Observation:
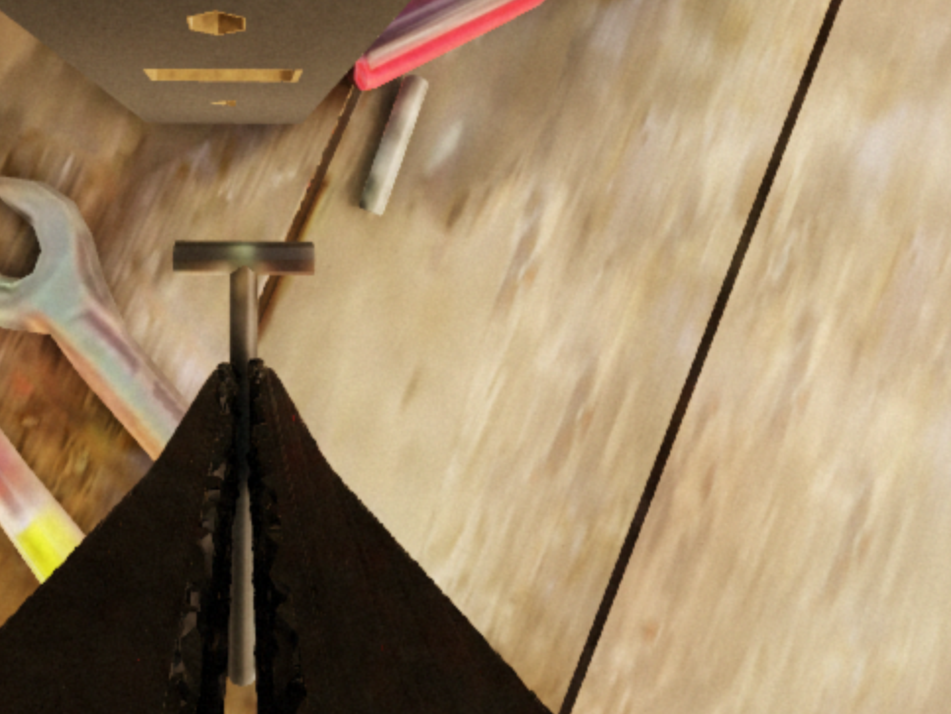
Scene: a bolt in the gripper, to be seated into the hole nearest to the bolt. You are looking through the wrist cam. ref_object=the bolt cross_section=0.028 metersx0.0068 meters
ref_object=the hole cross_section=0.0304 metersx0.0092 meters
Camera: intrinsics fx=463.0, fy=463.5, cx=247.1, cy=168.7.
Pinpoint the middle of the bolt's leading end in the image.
(244, 240)

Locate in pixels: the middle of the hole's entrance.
(223, 75)

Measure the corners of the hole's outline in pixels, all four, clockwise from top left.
(149, 69), (296, 70), (291, 81), (157, 80)

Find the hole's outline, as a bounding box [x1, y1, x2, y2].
[149, 69, 296, 81]

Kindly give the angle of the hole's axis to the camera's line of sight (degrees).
76

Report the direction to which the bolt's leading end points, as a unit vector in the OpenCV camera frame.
[0.00, -1.00, 0.09]

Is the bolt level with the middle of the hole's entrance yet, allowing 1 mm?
No

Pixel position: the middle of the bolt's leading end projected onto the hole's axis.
(222, 238)

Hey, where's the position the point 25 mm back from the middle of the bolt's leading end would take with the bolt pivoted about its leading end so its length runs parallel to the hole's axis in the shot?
(243, 366)

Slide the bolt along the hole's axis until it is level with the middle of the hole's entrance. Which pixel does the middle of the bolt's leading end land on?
(244, 70)

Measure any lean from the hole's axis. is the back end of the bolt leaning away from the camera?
no

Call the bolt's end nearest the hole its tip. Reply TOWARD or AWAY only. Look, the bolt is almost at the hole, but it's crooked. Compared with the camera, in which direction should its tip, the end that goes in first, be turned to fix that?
TOWARD

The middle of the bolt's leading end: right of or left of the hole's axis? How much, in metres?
0.0045 m right

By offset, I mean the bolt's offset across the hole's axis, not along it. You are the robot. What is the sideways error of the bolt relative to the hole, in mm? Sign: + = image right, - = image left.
+4.5 mm

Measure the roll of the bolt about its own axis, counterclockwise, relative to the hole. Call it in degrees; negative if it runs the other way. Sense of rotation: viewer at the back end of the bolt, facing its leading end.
1

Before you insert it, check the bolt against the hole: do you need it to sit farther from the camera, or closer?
Farther

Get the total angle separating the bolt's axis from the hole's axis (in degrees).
2
